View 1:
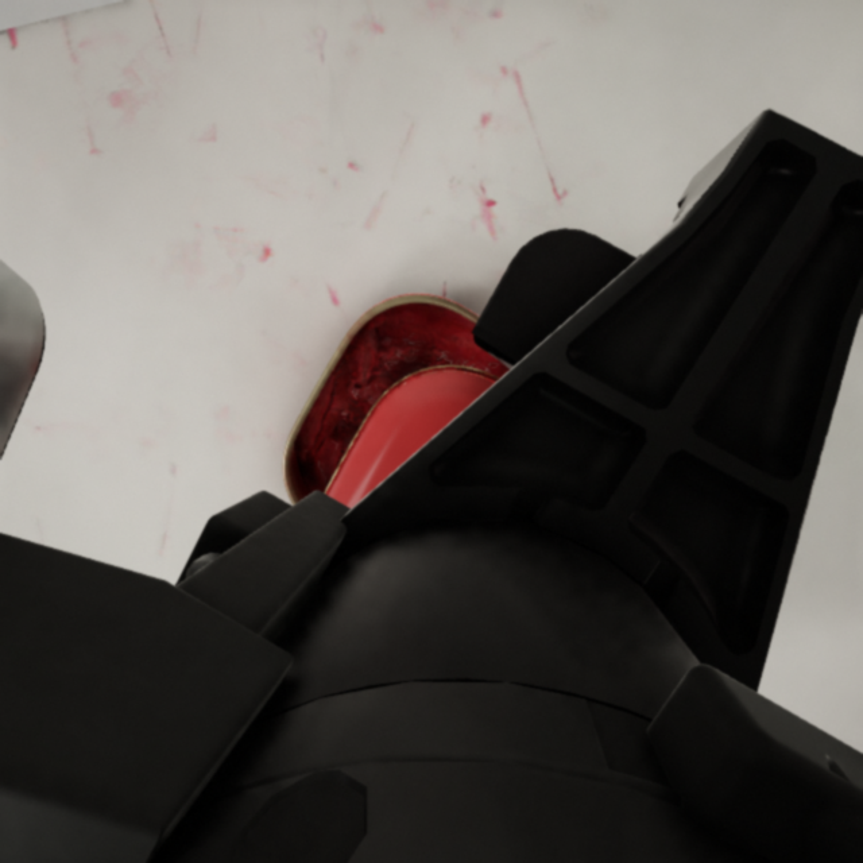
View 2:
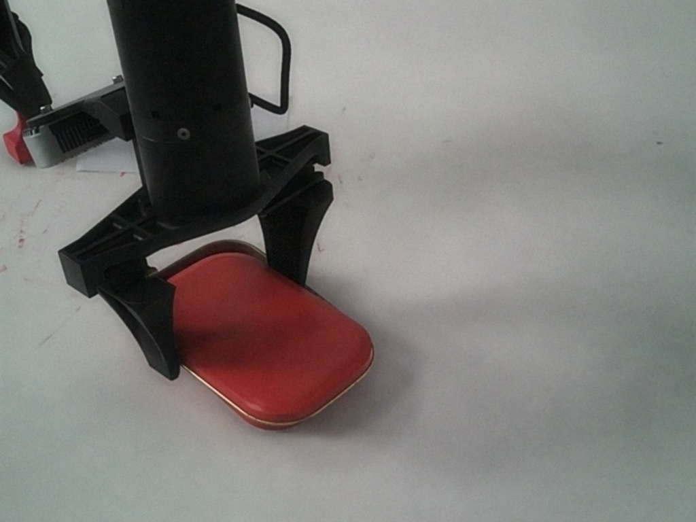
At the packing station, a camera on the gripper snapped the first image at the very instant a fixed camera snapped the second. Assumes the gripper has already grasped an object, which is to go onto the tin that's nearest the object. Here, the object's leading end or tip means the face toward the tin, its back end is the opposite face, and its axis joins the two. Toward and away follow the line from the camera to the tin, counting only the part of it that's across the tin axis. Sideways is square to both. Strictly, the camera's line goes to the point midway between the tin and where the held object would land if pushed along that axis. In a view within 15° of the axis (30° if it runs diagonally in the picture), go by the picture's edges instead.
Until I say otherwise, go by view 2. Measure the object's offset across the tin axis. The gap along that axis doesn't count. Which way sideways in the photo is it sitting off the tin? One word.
right
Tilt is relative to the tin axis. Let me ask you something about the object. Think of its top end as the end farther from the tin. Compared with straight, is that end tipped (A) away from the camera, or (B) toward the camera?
A
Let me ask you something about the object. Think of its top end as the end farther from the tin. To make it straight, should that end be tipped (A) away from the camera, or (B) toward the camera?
B
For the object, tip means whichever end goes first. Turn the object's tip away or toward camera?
away
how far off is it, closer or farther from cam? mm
closer, 22.3 mm
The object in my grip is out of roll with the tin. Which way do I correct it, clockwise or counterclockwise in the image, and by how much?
Clockwise, by 2°.
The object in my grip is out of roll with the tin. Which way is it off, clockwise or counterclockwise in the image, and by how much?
Counterclockwise, by 2°.
